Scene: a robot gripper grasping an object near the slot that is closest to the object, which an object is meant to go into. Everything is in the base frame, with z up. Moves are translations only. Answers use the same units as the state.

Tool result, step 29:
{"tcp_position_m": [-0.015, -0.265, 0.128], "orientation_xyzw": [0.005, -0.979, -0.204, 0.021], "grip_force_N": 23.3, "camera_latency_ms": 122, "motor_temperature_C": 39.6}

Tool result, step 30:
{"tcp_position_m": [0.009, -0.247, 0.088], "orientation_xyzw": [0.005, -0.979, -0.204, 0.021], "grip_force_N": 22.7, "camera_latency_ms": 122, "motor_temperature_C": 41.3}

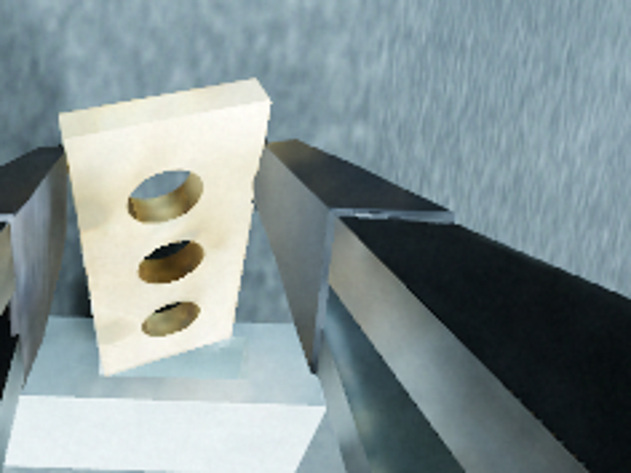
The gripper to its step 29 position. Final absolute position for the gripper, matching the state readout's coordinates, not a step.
[-0.015, -0.265, 0.128]

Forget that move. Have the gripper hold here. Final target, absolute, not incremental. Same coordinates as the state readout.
[0.009, -0.247, 0.088]
